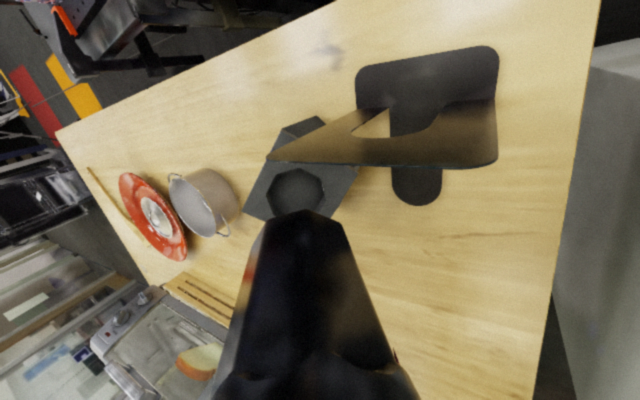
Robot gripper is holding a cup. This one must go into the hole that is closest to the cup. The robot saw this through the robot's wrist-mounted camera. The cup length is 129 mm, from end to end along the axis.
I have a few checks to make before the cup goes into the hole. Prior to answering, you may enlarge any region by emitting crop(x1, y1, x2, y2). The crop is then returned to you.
crop(180, 70, 510, 400)
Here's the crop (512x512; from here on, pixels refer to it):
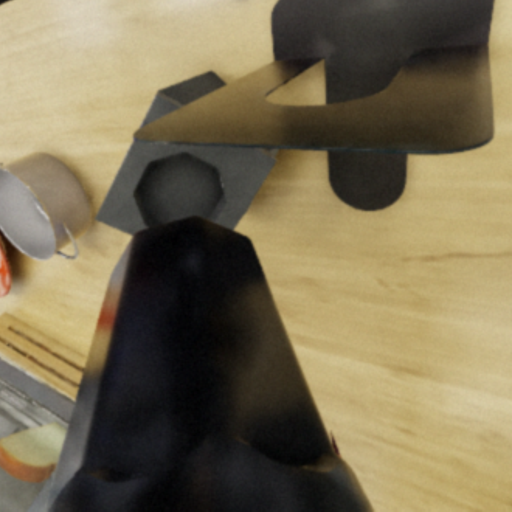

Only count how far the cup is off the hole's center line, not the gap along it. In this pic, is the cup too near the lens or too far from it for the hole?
Too near

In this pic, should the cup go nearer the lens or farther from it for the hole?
Farther

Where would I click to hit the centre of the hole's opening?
(180, 197)

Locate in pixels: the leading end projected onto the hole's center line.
(185, 295)

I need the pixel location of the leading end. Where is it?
(188, 275)

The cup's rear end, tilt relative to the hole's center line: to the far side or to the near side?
far side

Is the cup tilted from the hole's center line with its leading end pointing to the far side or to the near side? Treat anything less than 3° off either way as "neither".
near side

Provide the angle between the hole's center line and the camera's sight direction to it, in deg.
21

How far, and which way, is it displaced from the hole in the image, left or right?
1 mm right

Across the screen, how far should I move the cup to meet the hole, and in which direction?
1 mm to the left

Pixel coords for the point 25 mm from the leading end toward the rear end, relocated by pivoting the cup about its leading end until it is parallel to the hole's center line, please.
(190, 318)

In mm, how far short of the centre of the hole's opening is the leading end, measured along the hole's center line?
Can't tell exactly from this far: about 92 to 118 mm. A closer look would settle it.

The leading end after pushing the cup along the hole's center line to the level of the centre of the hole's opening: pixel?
(182, 184)

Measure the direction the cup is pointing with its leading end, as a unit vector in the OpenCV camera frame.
[-0.10, -0.54, 0.84]

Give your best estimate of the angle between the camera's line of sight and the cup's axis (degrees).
43
